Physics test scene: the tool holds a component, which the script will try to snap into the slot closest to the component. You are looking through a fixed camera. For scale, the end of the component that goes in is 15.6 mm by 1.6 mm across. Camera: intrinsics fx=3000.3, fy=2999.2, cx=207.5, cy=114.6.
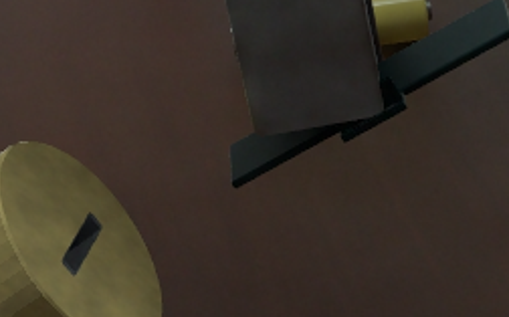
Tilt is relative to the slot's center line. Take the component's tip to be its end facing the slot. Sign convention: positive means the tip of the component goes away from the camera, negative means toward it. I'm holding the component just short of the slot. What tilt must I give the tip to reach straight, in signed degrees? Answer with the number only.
14
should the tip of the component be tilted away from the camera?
yes
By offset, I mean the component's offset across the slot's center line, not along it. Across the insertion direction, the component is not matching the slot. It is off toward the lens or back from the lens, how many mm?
Back from the lens, 5.2 mm.
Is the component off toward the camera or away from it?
away
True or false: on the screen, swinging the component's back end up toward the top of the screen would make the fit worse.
False
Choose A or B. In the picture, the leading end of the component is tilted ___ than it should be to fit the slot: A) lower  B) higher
B
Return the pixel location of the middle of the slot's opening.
(82, 243)
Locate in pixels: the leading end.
(231, 167)
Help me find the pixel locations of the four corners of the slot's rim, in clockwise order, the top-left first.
(89, 215), (100, 228), (75, 273), (63, 259)
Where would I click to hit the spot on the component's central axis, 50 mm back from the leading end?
(490, 25)
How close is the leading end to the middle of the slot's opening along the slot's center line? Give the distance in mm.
29.1 mm
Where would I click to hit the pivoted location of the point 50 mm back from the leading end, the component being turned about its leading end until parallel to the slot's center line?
(462, 11)
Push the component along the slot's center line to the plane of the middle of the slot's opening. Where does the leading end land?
(105, 253)
